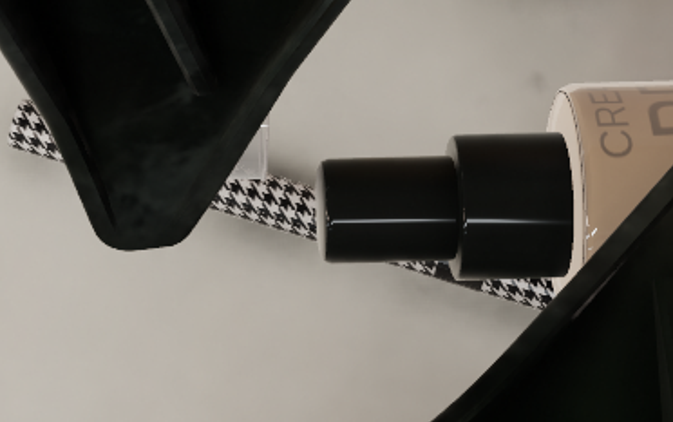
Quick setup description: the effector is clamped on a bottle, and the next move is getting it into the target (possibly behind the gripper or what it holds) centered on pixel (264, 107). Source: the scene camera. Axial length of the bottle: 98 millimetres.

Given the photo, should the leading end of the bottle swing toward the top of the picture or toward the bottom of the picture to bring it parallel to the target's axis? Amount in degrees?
up, 2°

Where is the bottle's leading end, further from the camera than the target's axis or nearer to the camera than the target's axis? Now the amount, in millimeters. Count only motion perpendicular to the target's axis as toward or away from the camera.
Hard to tell from this view: probably between 2.0 mm nearer and 18.0 mm further. I'd look again from closer, or from another side.

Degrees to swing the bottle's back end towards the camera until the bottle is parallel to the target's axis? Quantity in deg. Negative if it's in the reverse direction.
1
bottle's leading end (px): (319, 211)
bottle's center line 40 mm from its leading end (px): (577, 204)
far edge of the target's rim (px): (261, 109)
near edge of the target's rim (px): (268, 106)
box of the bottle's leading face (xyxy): [314, 159, 323, 264]
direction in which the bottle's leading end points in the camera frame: [-1.00, 0.03, -0.05]

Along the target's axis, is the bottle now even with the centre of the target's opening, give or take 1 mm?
no
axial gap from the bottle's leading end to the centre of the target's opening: 8.6 mm
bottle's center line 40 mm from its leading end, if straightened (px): (578, 213)
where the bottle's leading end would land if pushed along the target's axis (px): (263, 211)
